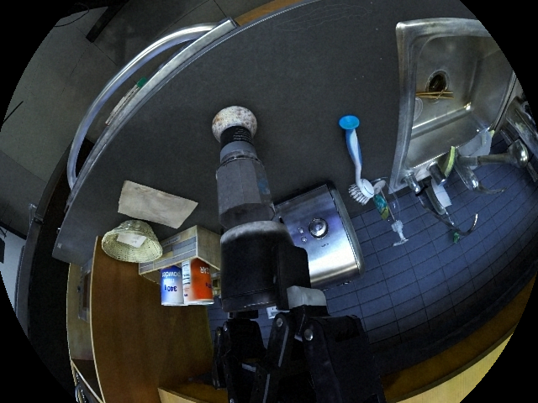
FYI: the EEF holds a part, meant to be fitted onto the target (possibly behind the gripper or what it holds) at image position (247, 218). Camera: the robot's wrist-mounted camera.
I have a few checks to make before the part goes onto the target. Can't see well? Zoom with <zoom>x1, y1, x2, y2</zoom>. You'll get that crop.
<zoom>140, 140, 350, 350</zoom>
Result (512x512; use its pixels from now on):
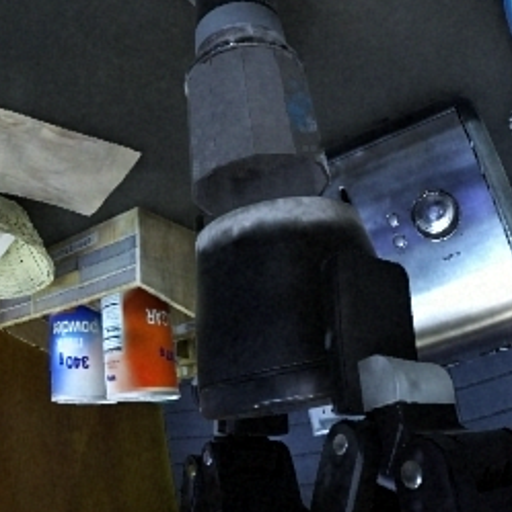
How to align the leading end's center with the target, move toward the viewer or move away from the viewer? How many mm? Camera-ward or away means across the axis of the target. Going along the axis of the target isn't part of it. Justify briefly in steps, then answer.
Leading end at x=279, y=234, target at x=261, y=191
Gap along the axis ≈ 23.1 mm
Pushed straight on, it lands at x=268, y=169
Its miss has a component of 20.3 px toward the viewer
Scale that way ≈ 1.43 px/mm
Offset = 20.3 / 1.43 = 14.2 mm
Answer: 14.2 mm away
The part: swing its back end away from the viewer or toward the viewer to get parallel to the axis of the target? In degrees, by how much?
0 degrees
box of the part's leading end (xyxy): [195, 194, 360, 264]
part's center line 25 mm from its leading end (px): x=293, y=314
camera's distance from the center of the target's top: 16.5 cm
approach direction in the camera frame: [-0.19, -0.83, 0.52]
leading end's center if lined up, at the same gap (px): x=271, y=252
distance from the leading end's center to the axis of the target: 14.6 mm
